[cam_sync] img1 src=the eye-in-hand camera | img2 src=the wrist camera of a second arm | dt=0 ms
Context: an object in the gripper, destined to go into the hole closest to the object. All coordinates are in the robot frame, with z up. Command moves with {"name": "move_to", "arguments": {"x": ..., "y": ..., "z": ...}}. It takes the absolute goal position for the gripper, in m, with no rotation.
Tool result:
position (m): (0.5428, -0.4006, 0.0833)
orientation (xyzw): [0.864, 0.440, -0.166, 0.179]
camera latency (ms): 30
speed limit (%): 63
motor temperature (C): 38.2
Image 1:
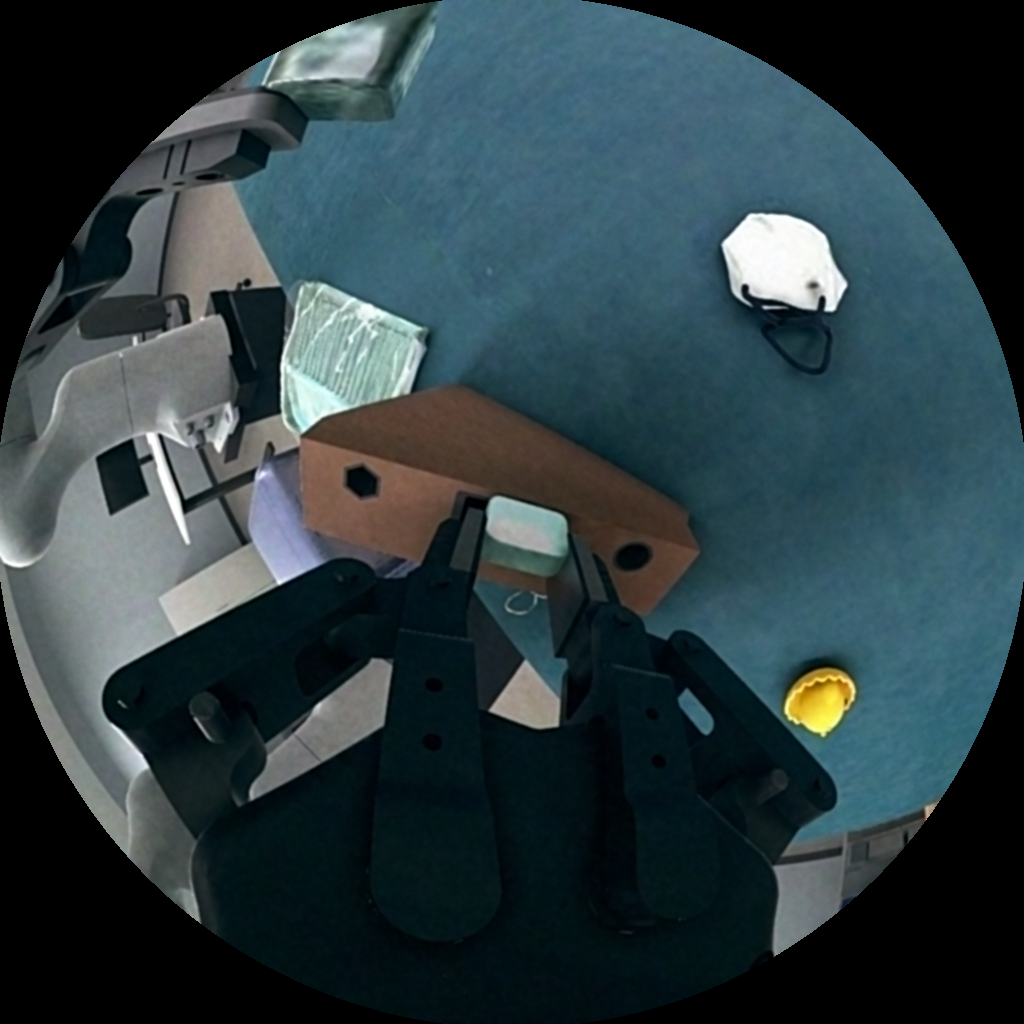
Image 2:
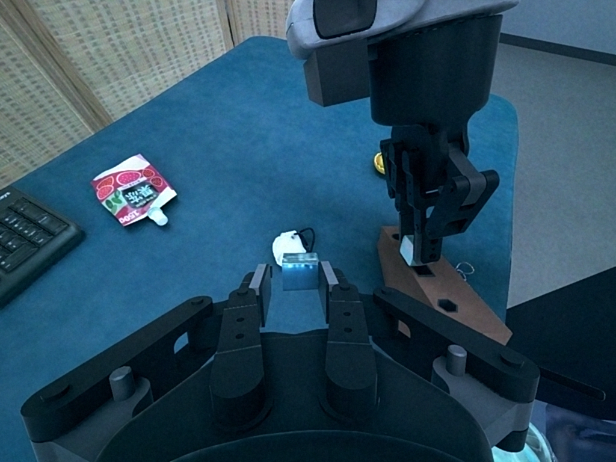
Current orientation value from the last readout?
[0.864, 0.440, -0.166, 0.179]
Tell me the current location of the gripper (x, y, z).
(0.5428, -0.4006, 0.0833)
